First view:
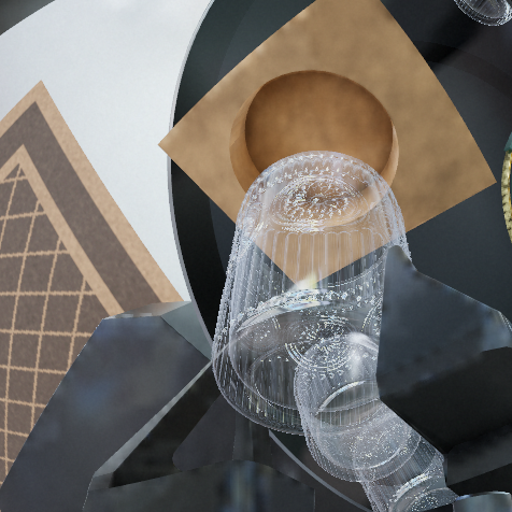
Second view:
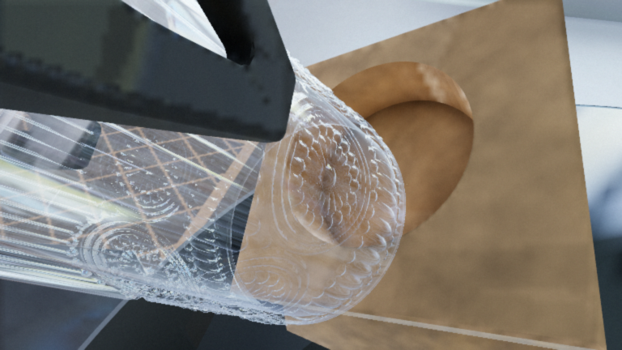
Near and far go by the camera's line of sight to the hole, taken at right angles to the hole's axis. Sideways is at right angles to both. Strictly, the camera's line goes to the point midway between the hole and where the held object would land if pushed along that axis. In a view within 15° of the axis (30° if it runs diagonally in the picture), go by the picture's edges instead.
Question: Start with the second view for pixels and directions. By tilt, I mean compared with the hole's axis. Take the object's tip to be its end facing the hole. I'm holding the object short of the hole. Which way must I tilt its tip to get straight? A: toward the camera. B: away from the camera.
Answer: A
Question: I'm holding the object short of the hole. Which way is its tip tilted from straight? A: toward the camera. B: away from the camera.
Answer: B
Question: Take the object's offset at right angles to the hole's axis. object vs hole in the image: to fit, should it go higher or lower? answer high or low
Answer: high
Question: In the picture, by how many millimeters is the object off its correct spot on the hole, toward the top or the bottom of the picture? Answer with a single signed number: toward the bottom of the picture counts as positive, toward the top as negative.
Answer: +34.3 mm
